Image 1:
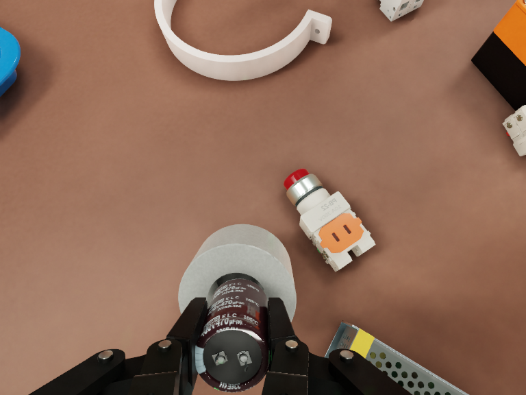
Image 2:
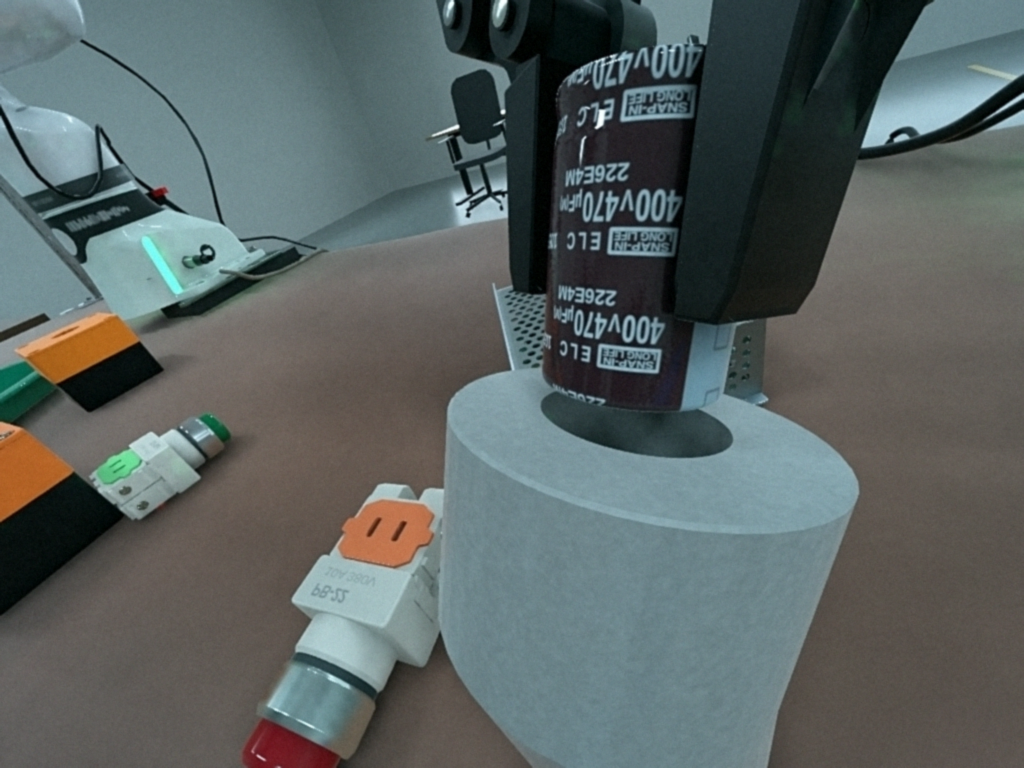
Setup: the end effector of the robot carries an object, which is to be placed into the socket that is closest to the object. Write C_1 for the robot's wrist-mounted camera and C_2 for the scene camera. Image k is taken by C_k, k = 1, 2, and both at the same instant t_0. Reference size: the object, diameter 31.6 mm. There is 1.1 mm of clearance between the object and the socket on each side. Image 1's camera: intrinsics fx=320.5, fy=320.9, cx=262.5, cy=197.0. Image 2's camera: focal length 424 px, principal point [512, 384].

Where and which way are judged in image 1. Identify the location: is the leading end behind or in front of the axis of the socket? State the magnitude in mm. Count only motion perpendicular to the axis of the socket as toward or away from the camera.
0.7 mm in front
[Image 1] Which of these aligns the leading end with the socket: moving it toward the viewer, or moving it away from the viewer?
away
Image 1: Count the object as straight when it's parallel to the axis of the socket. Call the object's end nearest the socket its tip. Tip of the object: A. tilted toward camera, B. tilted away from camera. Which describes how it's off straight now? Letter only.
B
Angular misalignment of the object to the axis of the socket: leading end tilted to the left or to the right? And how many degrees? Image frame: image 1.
1.0° left
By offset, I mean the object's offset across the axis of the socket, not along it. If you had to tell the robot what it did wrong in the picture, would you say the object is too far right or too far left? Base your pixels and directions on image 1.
I'd say it's too far right.
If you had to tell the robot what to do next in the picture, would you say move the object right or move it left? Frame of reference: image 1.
I'd say move it left.
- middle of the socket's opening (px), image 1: [237, 300]
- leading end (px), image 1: [239, 305]
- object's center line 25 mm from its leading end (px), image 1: [236, 330]
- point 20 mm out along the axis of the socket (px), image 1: [233, 320]
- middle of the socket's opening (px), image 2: [631, 415]
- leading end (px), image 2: [627, 383]
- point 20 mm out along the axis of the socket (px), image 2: [651, 306]
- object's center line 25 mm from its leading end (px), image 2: [644, 239]
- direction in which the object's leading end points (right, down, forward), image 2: [-0.03, 0.95, 0.30]
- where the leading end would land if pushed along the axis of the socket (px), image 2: [622, 411]
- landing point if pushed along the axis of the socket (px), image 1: [240, 300]
